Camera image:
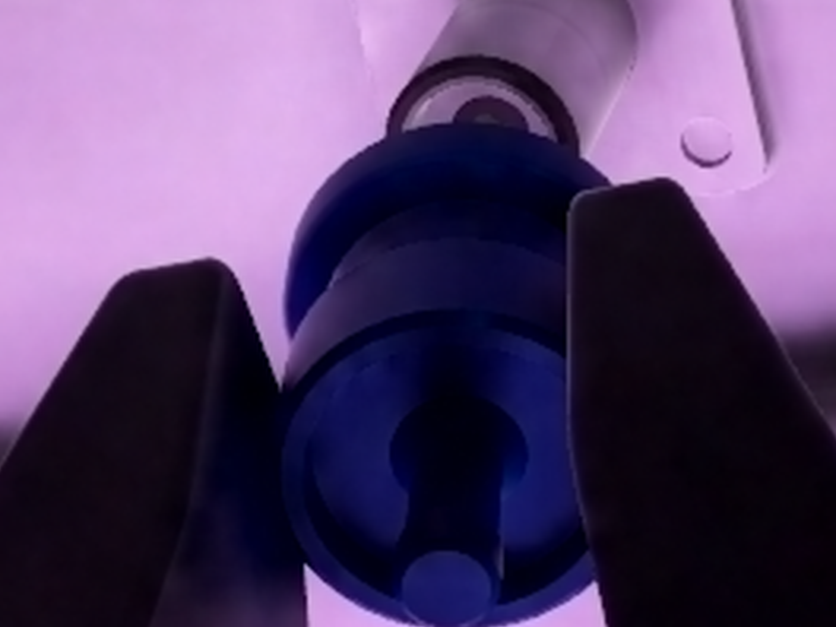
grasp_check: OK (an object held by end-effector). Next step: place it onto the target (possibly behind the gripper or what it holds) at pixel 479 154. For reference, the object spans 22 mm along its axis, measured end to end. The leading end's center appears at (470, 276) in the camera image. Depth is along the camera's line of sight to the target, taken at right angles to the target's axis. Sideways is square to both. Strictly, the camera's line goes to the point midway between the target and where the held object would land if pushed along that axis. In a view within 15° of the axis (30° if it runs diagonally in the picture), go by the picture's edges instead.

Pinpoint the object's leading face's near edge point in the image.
(551, 129)
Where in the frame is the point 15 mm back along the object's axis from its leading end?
(456, 477)
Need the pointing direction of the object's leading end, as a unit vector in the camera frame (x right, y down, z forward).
[0.06, -0.34, 0.94]
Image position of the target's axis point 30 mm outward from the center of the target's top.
(302, 470)
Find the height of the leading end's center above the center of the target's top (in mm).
8.1
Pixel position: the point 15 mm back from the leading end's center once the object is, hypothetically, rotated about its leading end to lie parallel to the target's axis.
(385, 439)
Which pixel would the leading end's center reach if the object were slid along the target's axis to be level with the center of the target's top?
(510, 200)
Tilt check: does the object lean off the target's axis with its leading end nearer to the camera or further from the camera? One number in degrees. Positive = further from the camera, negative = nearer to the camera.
0
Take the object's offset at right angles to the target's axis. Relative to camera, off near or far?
Far
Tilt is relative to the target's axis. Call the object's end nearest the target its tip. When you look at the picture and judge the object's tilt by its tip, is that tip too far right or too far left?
The tip is too far left.
